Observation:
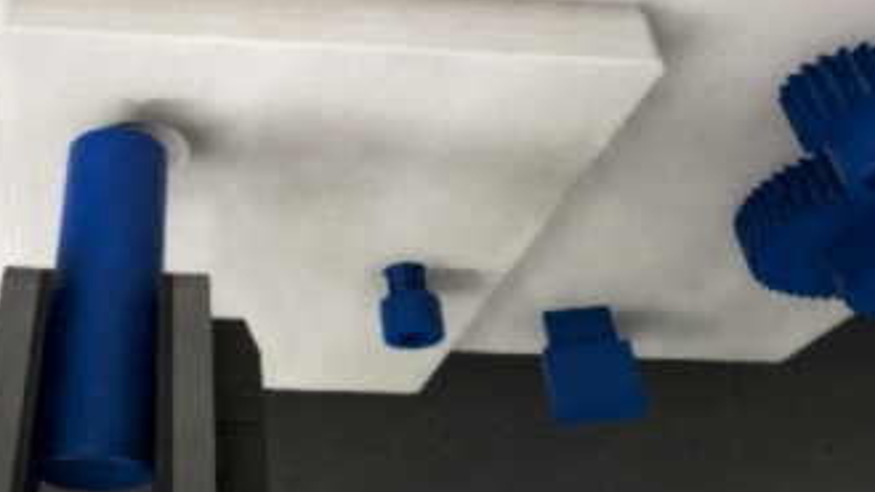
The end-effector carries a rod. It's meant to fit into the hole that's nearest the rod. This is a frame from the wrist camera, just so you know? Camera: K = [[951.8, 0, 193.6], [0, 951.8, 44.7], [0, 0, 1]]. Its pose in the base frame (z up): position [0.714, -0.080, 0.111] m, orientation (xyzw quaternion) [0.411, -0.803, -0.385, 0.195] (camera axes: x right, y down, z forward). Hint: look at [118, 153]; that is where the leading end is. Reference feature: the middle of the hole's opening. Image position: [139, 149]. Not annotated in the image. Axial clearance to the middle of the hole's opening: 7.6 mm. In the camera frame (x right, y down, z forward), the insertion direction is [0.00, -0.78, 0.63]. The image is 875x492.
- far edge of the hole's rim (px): [137, 174]
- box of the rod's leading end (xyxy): [68, 125, 168, 179]
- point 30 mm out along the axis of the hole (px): [132, 312]
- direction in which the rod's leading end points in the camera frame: [0.02, -0.78, 0.63]
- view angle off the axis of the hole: 57°
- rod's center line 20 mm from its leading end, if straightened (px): [111, 267]
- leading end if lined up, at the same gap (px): [137, 187]
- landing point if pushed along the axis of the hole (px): [121, 114]

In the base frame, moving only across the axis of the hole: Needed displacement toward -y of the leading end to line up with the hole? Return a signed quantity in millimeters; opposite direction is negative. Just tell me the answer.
-4

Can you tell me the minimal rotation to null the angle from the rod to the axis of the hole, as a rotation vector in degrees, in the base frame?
[0, -1, 0]

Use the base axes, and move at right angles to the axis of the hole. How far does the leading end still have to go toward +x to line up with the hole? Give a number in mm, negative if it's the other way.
-10

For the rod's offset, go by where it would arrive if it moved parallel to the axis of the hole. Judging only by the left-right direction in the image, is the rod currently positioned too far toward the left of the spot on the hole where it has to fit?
Yes

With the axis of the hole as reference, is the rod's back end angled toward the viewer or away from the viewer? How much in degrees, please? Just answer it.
0°

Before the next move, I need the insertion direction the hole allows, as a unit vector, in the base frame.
[0.00, 0.00, -1.00]

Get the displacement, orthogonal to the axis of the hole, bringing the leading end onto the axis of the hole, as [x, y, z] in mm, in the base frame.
[-10.2, 4.1, 0.0]

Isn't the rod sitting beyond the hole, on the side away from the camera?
No

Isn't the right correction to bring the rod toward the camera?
No
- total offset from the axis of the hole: 11 mm
